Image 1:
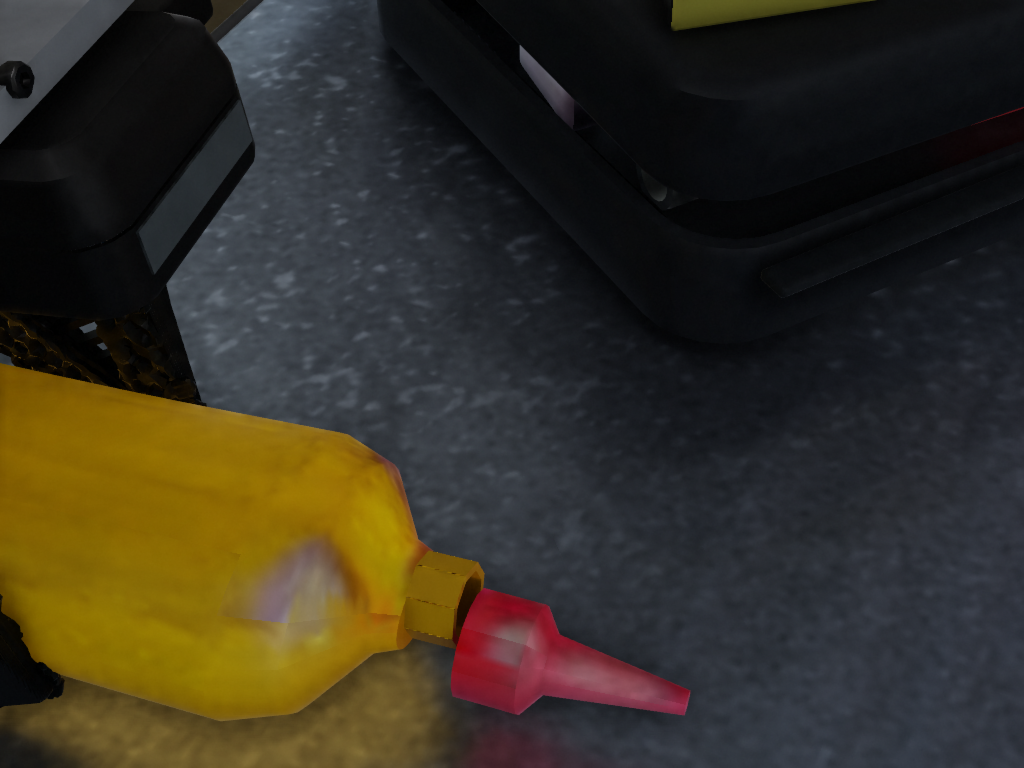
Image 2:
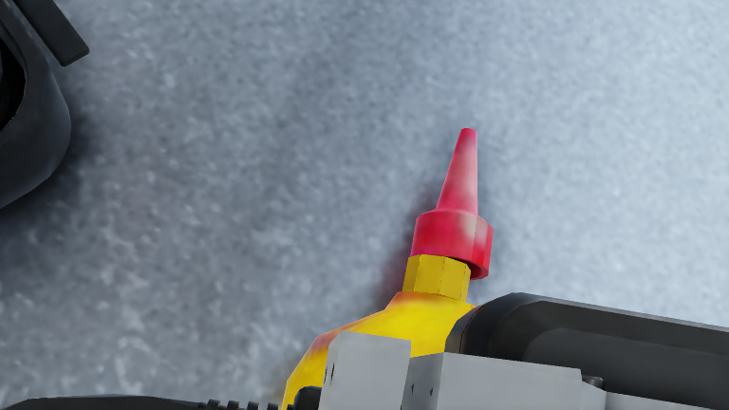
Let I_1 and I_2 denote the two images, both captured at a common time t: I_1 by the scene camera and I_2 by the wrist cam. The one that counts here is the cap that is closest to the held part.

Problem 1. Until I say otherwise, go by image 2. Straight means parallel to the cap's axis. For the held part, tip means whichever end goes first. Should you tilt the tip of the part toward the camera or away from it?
away
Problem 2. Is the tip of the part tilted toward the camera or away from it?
toward
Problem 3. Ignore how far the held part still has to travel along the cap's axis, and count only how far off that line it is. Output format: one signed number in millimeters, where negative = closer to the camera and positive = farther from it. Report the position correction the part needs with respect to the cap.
6.0
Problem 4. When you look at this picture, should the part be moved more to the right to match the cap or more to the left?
right
